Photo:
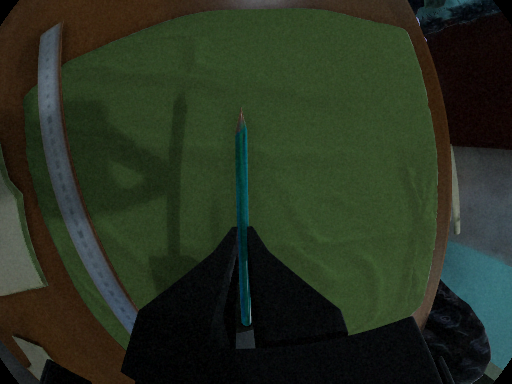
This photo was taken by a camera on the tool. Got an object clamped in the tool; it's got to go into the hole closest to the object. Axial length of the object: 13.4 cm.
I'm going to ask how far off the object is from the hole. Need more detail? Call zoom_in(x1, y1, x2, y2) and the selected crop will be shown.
zoom_in(180, 260, 280, 360)
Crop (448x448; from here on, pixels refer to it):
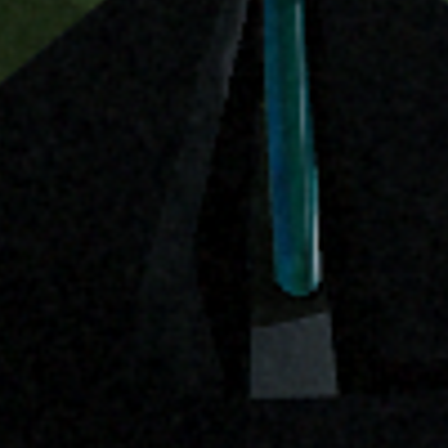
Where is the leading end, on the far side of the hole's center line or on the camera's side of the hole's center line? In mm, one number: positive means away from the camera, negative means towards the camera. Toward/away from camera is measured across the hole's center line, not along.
-3
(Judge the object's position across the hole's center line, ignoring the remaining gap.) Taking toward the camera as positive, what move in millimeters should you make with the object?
-3 mm
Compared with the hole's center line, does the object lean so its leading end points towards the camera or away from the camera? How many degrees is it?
5.4° towards
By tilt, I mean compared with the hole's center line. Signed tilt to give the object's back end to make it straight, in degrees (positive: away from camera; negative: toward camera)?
-5.4°
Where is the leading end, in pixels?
(297, 281)
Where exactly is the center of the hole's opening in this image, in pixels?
(299, 282)
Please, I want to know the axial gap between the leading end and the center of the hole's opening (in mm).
3
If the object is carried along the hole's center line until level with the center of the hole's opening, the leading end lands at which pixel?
(298, 294)
